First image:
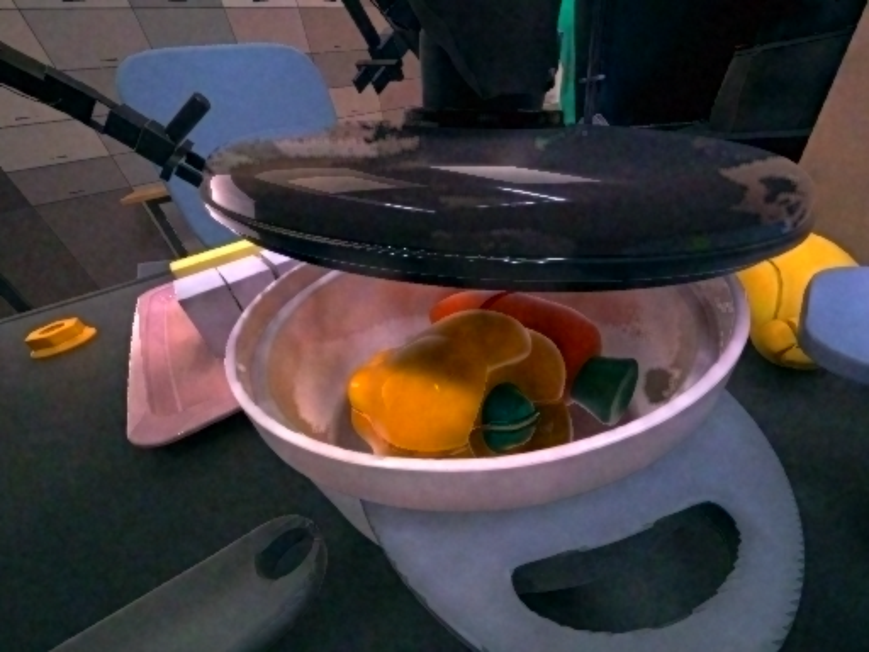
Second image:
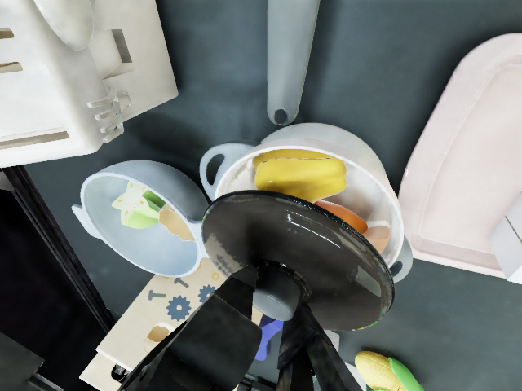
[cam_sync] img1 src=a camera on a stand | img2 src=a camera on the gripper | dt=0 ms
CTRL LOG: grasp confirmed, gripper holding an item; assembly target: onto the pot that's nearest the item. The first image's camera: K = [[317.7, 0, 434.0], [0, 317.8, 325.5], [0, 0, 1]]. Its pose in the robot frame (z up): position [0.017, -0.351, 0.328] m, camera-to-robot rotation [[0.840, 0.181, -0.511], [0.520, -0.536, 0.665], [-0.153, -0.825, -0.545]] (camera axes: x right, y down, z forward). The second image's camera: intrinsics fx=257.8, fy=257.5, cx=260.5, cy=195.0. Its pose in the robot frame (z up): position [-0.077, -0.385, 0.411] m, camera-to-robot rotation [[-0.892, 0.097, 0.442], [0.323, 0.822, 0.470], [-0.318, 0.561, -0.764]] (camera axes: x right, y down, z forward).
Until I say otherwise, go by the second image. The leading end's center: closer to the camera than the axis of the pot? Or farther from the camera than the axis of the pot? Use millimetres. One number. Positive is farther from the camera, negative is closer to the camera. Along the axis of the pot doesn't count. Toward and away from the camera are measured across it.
8.6
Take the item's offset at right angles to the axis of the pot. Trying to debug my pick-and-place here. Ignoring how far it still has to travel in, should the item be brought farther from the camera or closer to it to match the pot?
Closer
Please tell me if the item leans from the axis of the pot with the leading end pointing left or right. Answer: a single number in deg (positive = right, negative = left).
6
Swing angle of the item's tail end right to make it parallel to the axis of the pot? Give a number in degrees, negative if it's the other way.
6
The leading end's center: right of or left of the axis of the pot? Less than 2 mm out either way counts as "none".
none
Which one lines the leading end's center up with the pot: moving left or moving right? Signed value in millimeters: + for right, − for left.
0.7
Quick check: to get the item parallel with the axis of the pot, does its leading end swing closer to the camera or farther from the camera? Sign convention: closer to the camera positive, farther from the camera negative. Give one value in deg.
-8
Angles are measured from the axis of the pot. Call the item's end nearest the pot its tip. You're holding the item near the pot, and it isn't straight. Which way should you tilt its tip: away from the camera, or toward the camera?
away
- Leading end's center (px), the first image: (479, 182)
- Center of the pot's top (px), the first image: (457, 268)
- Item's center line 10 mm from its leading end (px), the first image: (484, 134)
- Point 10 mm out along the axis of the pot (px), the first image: (453, 231)
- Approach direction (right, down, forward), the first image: [0.15, 0.82, 0.54]
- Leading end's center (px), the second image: (286, 264)
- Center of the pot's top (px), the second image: (298, 232)
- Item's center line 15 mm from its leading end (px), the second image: (276, 286)
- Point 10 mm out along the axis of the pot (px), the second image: (294, 243)
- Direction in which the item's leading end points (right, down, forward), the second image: [0.43, -0.62, 0.65]
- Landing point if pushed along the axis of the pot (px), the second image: (294, 240)
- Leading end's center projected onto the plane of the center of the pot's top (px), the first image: (485, 258)
